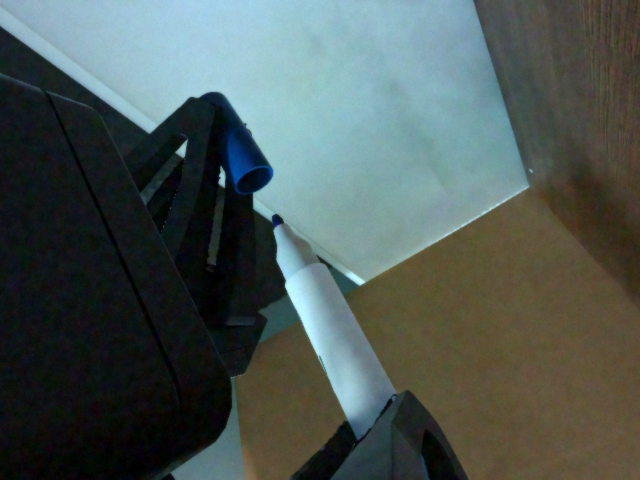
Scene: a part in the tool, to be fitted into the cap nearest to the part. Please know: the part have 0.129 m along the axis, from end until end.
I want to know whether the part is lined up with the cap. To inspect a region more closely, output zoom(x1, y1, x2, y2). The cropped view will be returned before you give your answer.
zoom(200, 130, 340, 270)
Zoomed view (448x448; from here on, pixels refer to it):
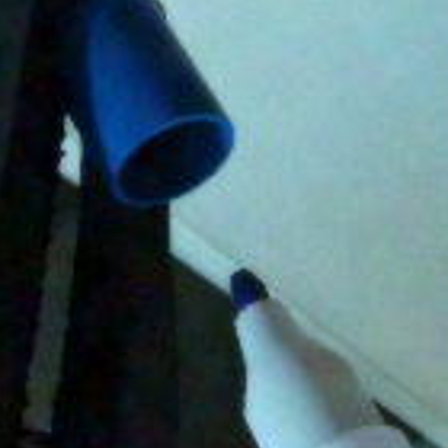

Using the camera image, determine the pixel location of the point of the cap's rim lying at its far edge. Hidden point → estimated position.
(190,188)

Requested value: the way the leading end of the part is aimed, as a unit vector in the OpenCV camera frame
[-0.43, -0.77, 0.46]

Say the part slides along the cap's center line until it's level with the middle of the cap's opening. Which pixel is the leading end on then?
(191,194)

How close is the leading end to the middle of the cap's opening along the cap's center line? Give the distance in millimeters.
12 mm

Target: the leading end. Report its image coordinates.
(237,271)

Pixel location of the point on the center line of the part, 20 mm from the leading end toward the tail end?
(309,411)

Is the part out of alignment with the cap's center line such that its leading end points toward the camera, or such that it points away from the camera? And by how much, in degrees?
Away, 8°

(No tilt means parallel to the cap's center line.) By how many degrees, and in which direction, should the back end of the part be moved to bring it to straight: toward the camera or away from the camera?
8°, away from the camera

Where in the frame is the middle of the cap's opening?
(174,161)

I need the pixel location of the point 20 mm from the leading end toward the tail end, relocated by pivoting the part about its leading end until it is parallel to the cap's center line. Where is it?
(322,414)

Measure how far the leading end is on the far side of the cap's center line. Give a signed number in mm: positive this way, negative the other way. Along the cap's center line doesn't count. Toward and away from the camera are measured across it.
8

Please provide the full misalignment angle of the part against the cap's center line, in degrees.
8°
